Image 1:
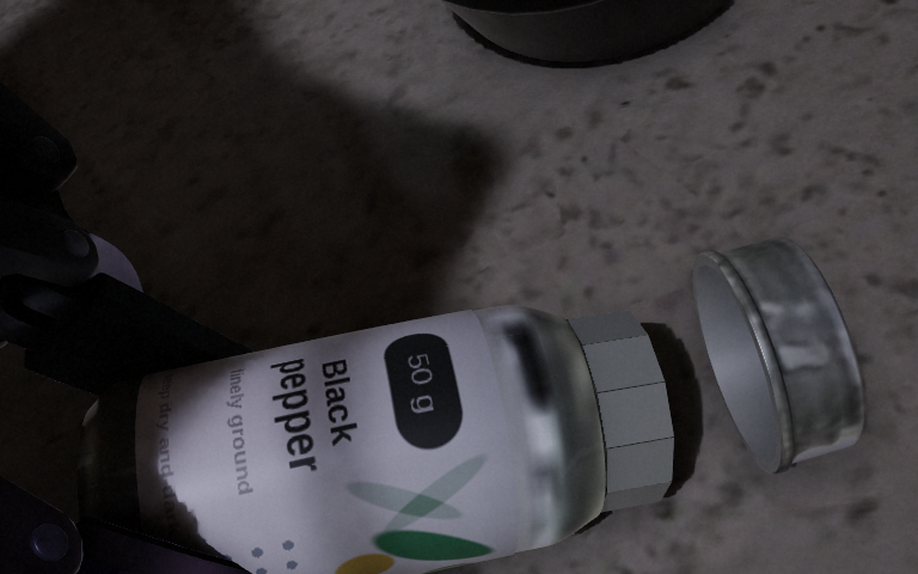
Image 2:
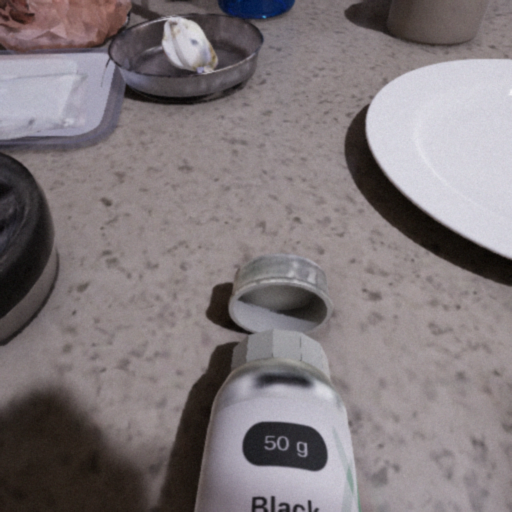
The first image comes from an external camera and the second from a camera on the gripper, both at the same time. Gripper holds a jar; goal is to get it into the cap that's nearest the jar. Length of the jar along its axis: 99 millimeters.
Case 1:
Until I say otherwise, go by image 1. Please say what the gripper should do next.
Swing the jar's back end 6 degrees toward the bottom of the picture and 10 degrees away from the viewer, pivoting on its leading end. Shift the jar 2.3 mm toward the top of the picture and 4.5 mm toward the viewer. Then push it straight in.
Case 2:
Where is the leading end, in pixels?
(636, 403)
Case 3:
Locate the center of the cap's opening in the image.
(735, 362)
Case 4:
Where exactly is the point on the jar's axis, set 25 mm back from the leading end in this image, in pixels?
(508, 425)
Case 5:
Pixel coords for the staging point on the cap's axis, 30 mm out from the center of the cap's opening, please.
(580, 407)
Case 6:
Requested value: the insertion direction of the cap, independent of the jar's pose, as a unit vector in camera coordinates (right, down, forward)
[0.96, -0.28, -0.01]
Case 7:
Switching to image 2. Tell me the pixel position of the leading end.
(278, 361)
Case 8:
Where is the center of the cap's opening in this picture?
(279, 311)
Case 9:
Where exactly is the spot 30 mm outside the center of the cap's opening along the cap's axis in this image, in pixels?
(280, 383)
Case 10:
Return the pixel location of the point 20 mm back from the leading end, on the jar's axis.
(278, 410)
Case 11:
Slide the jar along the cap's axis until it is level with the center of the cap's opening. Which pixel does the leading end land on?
(278, 318)
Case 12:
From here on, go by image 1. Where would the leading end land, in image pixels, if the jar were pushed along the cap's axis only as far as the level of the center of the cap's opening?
(733, 375)
